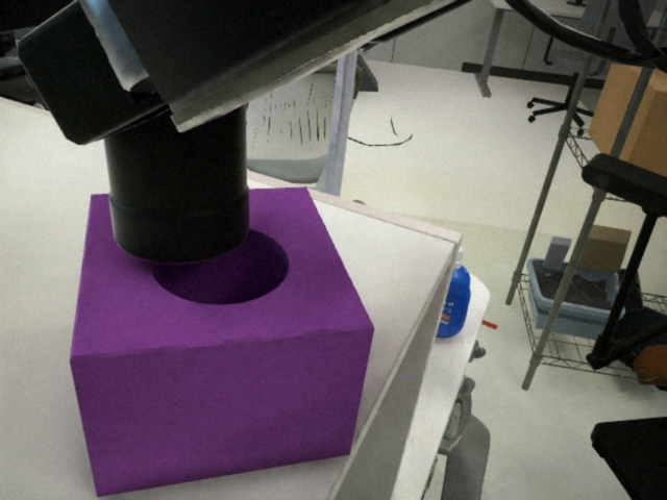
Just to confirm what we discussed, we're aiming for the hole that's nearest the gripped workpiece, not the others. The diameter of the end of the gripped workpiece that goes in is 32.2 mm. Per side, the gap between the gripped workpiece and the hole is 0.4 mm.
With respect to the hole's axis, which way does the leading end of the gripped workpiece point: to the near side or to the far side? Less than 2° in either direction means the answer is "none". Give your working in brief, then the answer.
Leading end at (184, 236)
20 mm back along its center line: (178, 157)
If it were straight, that would be at (180, 161)
The difference has a component of 4.9 px to the far side
At about 1.93 px/mm, that's 4.9 / 1.93 = 2.5 mm
Its top leans asin(2.5 / 20) = 7° that way, so its leading end points to the near side
Final answer: Near side
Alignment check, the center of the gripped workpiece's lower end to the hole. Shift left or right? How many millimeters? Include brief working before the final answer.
Leading end at (184, 236), hole at (221, 261)
Gap along the axis ≈ 3.2 mm
Pushed straight in, it lands at (184, 247)
Its miss has a component of 36.9 px left
Scale that way ≈ 4.2 px/mm
Offset = 36.9 / 4.2 = 8.8 mm
Final answer: Right, 8.8 mm
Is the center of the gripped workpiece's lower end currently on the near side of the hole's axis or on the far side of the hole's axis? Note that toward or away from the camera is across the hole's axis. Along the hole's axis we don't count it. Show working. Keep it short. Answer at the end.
Leading end at (184, 236), hole at (221, 261)
Gap along the axis ≈ 3.2 mm
Pushed straight in, it lands at (184, 247)
Its miss has a component of 14.7 px to the far side
Scale that way ≈ 2.33 px/mm
Offset = 14.7 / 2.33 = 6.3 mm
Final answer: Far side
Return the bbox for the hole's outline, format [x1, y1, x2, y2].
[150, 225, 289, 304]
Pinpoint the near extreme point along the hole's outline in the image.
(224, 304)
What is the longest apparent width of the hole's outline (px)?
138 px
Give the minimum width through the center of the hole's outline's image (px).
79 px
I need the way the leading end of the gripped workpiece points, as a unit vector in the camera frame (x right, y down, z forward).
[-0.05, 0.89, 0.45]
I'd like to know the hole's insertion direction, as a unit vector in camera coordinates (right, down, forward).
[-0.11, 0.83, 0.55]
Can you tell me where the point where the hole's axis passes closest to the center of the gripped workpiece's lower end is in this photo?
(221, 250)
